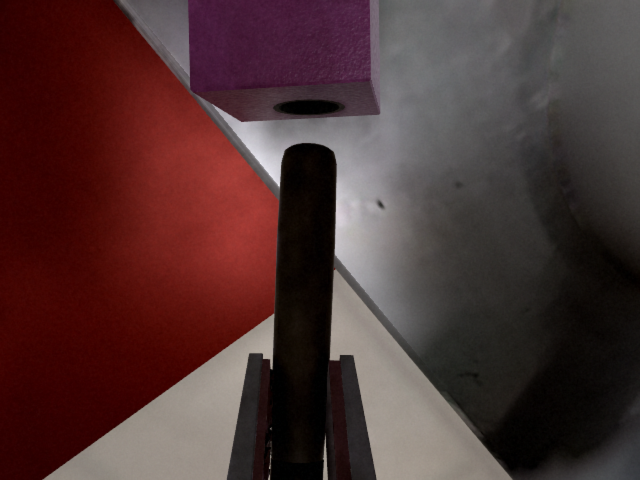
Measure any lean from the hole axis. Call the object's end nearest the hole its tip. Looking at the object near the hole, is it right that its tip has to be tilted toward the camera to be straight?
Yes

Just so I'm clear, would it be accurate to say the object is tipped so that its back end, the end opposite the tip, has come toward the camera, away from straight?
Yes

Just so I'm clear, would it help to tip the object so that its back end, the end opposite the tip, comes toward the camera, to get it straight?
No

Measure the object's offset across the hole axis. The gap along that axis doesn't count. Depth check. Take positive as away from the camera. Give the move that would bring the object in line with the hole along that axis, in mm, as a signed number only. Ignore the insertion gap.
-3.3

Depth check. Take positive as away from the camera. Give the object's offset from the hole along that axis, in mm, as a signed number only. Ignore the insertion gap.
+3.3

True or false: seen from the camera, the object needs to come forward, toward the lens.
True

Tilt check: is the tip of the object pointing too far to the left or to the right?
right
